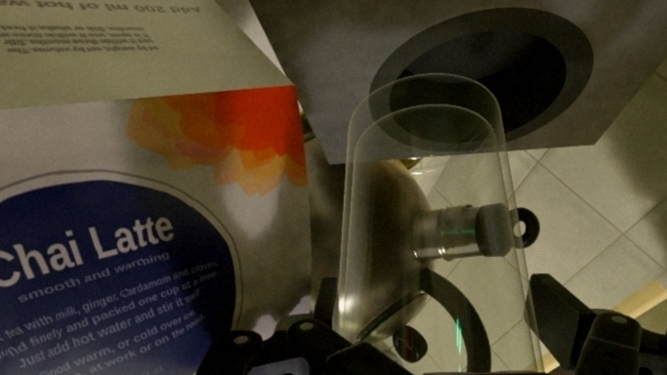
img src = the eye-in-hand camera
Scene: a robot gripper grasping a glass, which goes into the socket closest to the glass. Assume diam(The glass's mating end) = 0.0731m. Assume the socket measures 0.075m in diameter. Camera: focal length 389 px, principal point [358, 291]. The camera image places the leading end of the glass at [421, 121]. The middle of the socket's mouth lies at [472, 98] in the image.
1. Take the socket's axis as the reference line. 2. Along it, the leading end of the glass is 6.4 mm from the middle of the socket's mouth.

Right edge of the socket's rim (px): [563, 85]
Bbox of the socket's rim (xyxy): [389, 31, 566, 142]
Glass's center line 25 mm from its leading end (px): [424, 171]
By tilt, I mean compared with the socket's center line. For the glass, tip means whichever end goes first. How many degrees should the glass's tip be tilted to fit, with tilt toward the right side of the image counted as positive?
2°
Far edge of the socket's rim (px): [469, 142]
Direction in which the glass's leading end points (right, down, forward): [-0.02, -0.98, 0.17]
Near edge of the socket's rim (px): [477, 32]
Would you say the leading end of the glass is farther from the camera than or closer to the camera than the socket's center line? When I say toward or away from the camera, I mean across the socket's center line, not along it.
Farther
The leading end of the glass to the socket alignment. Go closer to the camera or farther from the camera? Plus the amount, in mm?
2 mm closer
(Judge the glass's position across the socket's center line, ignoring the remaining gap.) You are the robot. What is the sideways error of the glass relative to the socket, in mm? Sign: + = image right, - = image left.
-23 mm
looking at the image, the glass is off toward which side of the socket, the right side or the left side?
the left side
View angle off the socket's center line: 56°
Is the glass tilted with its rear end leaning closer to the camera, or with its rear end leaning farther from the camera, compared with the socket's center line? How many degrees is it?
1° closer
